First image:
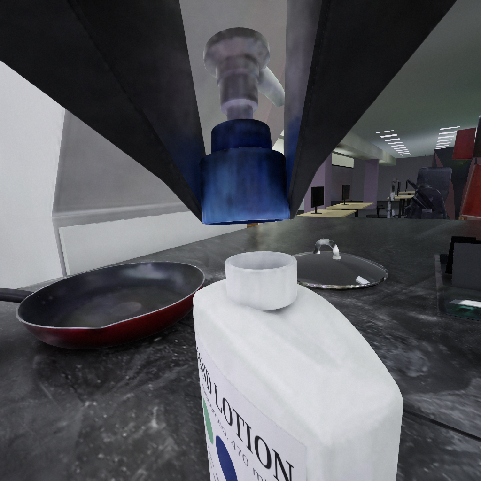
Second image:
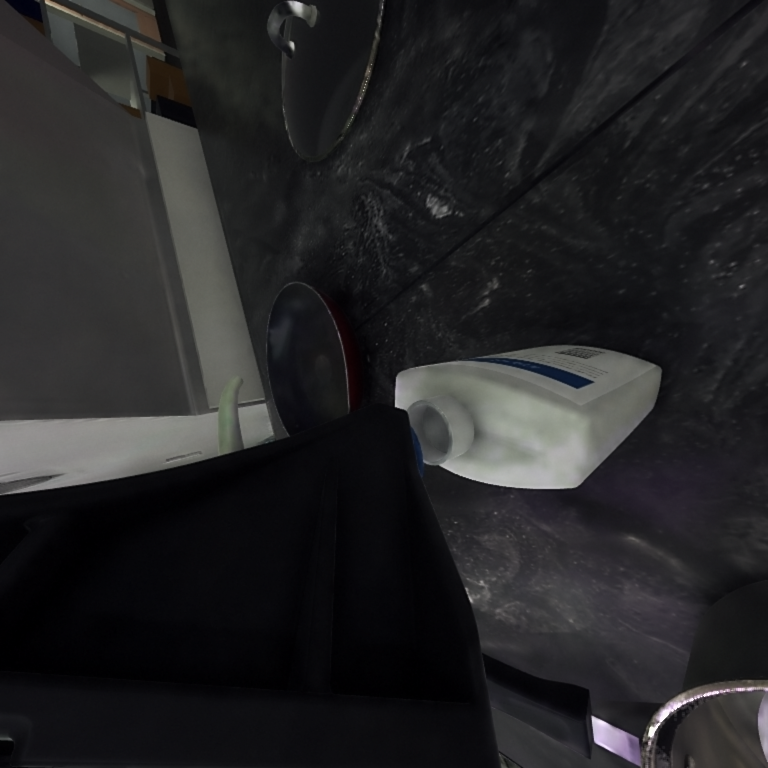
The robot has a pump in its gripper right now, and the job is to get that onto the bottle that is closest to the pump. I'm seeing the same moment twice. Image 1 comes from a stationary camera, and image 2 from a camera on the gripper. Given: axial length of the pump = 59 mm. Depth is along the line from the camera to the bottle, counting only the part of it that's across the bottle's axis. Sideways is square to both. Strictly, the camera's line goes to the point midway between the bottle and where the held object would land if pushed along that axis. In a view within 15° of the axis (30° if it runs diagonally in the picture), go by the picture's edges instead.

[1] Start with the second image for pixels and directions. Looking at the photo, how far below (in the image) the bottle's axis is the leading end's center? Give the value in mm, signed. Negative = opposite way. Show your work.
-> Leading end at (399, 455), bottle at (425, 433)
Gap along the axis ≈ 14.5 mm
Pushed straight on, it lands at (425, 445)
Its miss has a component of 11.5 px toward the bottom of the picture
Scale that way ≈ 2.56 px/mm
Offset = 11.5 / 2.56 = 4.5 mm
Answer: 4.5

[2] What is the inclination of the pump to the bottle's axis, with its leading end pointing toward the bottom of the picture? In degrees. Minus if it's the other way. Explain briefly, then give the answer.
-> Leading end at (399, 455)
10 mm back along its center line: (375, 460)
If it were straight, that would be at (378, 464)
The difference has a component of 4.2 px toward the top of the picture
At about 2.9 px/mm, that's 4.2 / 2.9 = 1.4 mm
Its tail end leans asin(1.4 / 10) = 8° that way, so its leading end points toward the bottom of the picture
Answer: 8

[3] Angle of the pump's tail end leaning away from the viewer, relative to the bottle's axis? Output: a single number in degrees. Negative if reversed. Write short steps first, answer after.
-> Leading end at (399, 455)
10 mm back along its center line: (375, 460)
If it were straight, that would be at (378, 464)
The difference has a component of 1.5 px away from the viewer
At about 1.61 px/mm, that's 1.5 / 1.61 = 0.9 mm
Its tail end leans asin(0.9 / 10) = 5° that way, so its leading end points toward the viewer
Answer: 5

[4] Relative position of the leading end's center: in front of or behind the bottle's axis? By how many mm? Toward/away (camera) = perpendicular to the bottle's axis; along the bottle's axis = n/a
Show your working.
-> The second image: leading end at (399, 455), bottle at (425, 433)
The first image: leading end at (246, 222), bottle at (260, 259)
Let g be the gap along the axis, d the offset away from the second image's camera, and s the offset downward in the second image
s ≈ 4.5 mm
In the second image it looks 12.3 mm out along the axis: 0.71 g + 0.7 d - 0.02 s = 12.3
In the first image it looks -4.5 mm across the axis (right is positive): -0.89 d - 0.45 s = -4.5
Solving: g = 14.7 mm, d = 2.8 mm
Answer: 2.8 mm behind

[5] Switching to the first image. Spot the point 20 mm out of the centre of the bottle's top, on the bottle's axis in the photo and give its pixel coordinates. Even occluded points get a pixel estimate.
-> (258, 205)

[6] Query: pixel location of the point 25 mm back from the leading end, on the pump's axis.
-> (242, 150)

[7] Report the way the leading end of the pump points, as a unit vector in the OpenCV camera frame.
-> [0.05, 1.00, 0.03]

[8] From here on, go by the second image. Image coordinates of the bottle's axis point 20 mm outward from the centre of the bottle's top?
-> (388, 446)

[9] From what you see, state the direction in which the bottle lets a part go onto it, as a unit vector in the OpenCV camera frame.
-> [0.76, -0.14, 0.64]

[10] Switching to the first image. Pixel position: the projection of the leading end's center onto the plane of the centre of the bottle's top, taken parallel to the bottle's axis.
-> (247, 262)

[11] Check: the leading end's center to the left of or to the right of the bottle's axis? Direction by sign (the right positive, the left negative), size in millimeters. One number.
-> -4.6
